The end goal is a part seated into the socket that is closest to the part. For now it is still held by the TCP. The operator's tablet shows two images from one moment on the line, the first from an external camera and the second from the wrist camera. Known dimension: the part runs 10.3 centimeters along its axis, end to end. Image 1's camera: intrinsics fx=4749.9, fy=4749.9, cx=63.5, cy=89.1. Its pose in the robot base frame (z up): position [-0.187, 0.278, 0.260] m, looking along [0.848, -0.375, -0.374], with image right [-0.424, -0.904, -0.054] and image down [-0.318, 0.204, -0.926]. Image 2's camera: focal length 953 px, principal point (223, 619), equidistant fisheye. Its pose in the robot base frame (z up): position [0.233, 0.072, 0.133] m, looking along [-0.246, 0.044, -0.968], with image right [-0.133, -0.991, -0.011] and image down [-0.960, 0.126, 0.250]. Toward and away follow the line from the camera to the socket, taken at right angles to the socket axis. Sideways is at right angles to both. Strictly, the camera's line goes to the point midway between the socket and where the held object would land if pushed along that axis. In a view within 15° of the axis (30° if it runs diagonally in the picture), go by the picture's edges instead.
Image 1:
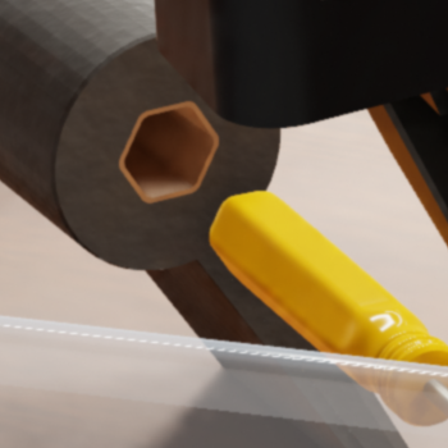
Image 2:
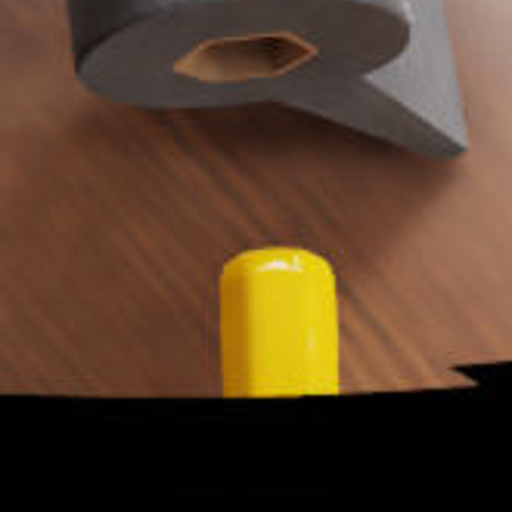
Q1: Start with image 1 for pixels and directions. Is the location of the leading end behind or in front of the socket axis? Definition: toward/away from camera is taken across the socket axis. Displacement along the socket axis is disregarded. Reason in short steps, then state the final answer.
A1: Image 1: leading end at (243, 225), socket at (169, 152)
Image 2: leading end at (276, 251), socket at (245, 58)
Let g be the gap along the axis, d the offset away from image 1's camera, and s the offset downward in image 1
s ≈ 1.6 mm
In image 1 it looks 11.4 mm out along the axis: 0.55 g + 0.83 d = 11.4
In image 2 it looks 17.3 mm out along the axis: 0.94 g + 0.25 d + 0.22 s = 17.3
Solving: g = 17.5 mm, d = 2.2 mm
Final answer: Behind
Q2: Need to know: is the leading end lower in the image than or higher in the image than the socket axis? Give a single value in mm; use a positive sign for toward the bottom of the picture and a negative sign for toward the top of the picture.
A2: 1.6
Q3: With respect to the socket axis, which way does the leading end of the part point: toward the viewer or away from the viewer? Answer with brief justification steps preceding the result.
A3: If it were straight, the part would be seen about 35° from end-on
It's seen about 29° from end-on
Its rear end leans 35 - 29 = 6° toward the viewer, so its leading end points away from the viewer
Final answer: Away
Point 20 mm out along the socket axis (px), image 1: (249, 212)
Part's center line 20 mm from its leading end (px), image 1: (311, 284)
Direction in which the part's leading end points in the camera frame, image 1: [-0.33, -0.29, 0.90]
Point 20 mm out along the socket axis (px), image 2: (277, 276)
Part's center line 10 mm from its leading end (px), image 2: (280, 362)
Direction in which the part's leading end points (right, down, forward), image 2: [-0.03, -0.98, -0.20]
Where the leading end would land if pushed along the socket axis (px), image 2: (249, 67)
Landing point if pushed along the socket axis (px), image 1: (173, 172)
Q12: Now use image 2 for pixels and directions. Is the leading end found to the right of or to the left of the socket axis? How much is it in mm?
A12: 0.2 mm right
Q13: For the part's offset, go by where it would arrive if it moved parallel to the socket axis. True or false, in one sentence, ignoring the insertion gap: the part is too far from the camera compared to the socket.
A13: True, it is too far from the camera.
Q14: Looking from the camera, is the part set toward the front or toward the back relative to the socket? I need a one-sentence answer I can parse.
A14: It is set toward the back.
